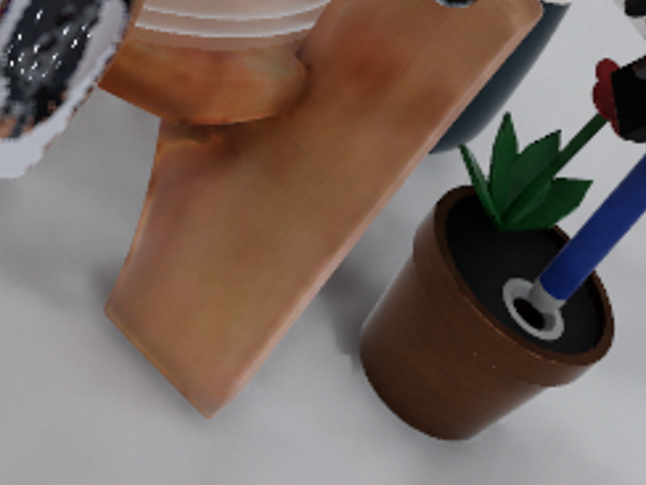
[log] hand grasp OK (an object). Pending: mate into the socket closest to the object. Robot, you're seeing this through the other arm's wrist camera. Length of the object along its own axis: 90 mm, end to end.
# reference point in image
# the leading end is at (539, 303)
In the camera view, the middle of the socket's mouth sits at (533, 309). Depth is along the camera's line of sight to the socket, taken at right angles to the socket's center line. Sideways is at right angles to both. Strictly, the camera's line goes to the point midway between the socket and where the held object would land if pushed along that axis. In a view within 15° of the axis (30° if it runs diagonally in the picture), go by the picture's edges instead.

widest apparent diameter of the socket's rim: 52 px
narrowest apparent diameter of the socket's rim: 28 px
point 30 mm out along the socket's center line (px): (600, 245)
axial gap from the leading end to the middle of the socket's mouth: 3 mm
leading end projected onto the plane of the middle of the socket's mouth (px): (533, 309)
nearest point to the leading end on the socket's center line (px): (540, 302)
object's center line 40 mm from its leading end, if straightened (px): (631, 215)

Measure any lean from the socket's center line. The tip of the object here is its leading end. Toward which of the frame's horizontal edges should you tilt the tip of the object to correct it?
Toward the top edge

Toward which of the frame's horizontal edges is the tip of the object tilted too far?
Toward the bottom edge

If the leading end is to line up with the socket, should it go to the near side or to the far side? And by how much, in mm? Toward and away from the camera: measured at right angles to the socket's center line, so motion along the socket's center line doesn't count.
0 mm
